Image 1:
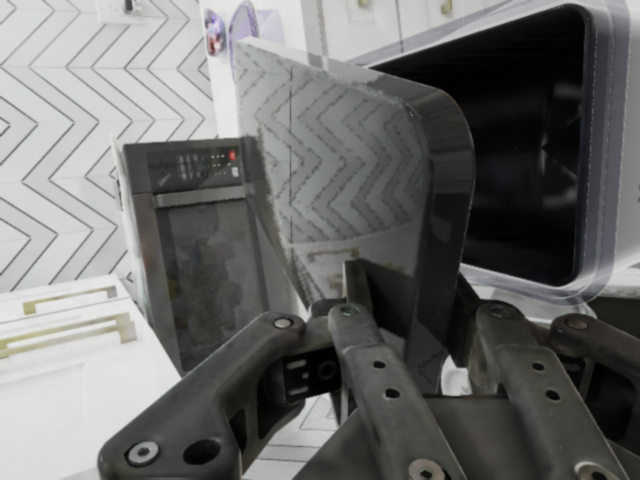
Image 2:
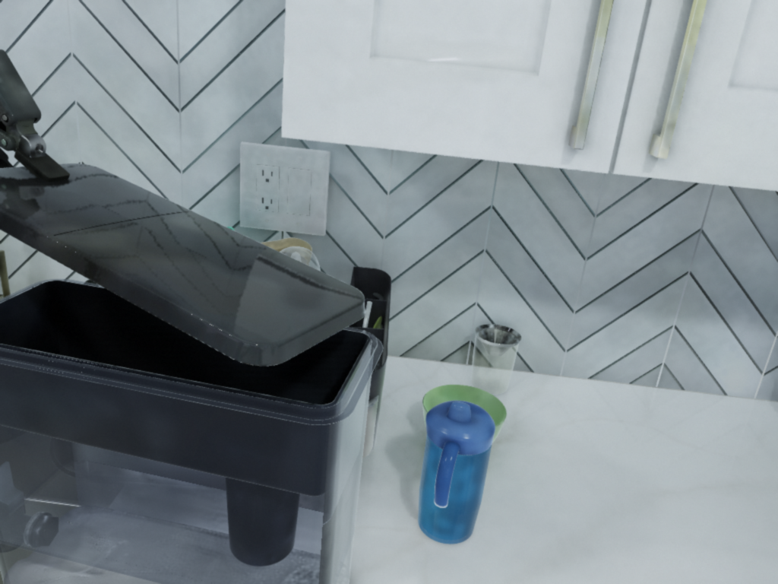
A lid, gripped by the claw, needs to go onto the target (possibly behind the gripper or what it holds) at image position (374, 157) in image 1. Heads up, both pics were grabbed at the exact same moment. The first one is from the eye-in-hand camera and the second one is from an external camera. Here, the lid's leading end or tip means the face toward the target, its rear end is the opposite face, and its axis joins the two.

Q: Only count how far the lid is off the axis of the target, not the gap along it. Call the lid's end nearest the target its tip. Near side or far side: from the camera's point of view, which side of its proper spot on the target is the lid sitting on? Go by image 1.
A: Near side

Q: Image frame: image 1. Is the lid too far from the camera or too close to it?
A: Too close to the camera, by 12.8 mm.

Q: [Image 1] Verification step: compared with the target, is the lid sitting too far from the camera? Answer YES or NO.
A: NO

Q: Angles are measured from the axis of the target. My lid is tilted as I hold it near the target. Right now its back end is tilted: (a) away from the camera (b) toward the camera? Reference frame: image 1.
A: a

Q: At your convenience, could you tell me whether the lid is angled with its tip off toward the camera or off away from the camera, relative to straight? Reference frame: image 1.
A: Toward

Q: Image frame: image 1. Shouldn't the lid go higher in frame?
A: Yes

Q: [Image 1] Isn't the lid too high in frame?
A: No
